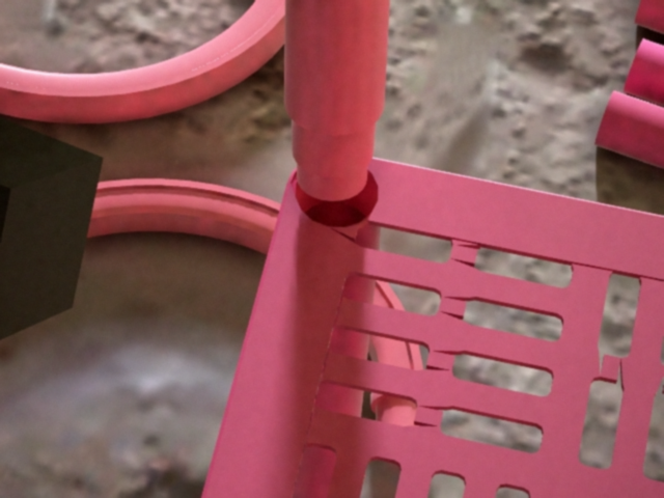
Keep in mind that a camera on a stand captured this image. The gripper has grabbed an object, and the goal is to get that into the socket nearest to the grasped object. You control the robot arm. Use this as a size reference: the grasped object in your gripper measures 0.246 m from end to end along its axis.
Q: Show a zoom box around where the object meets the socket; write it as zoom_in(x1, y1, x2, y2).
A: zoom_in(170, 0, 560, 390)
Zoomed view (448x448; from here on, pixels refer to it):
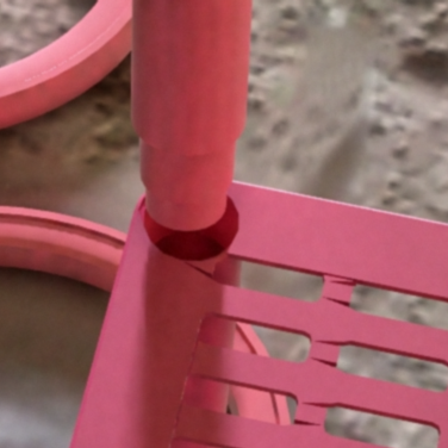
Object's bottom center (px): [185, 203]
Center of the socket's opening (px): [191, 220]
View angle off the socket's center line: 32.4°
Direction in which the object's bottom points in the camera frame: [-0.02, 0.72, 0.69]
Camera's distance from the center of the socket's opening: 54.2 cm
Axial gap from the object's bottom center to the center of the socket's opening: 5.5 mm
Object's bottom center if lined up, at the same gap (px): [192, 207]
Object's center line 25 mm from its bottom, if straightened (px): [189, 140]

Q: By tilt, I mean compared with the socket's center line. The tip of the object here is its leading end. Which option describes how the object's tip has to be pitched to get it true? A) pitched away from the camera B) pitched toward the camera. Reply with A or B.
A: A

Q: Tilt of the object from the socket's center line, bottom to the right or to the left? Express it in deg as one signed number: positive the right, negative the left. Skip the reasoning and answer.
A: 1.5

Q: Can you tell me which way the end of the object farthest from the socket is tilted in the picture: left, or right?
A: Left

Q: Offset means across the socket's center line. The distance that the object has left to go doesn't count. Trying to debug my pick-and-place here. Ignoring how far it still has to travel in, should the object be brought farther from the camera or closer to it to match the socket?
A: Closer

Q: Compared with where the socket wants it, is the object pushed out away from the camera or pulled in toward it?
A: Pushed out

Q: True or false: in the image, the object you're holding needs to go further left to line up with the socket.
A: False

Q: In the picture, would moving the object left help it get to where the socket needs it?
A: No
